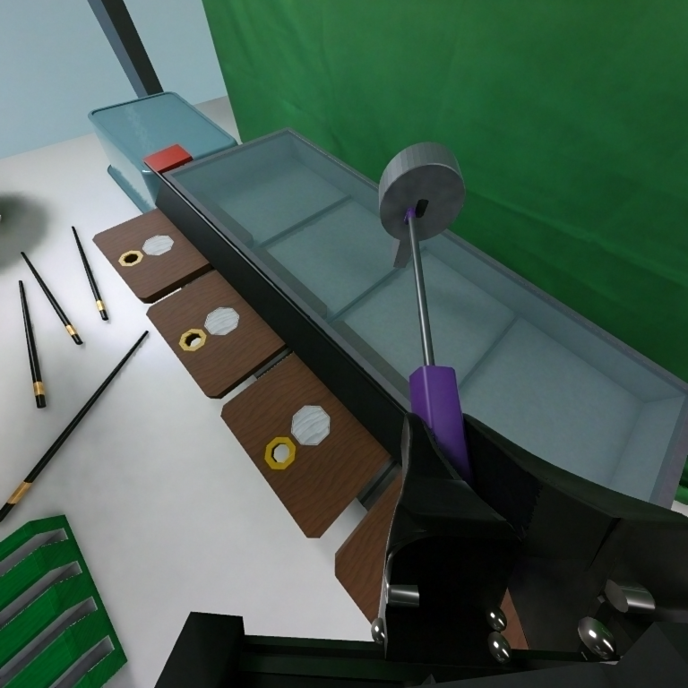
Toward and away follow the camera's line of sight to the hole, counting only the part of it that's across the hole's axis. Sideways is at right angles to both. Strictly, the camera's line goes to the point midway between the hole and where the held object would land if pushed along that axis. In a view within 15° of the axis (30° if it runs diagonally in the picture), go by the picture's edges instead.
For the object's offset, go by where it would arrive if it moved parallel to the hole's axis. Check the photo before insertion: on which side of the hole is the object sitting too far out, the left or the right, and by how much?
The left, 8.7 mm
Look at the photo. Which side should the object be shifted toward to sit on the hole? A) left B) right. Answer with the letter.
B
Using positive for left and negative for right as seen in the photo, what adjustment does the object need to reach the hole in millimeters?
-8.7 mm
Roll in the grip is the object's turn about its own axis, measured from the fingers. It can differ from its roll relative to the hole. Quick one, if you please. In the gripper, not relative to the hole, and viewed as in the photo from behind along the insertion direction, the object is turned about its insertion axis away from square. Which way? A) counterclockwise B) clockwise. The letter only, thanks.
B
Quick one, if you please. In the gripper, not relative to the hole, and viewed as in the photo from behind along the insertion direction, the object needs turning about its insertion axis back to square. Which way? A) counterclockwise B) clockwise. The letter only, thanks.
A
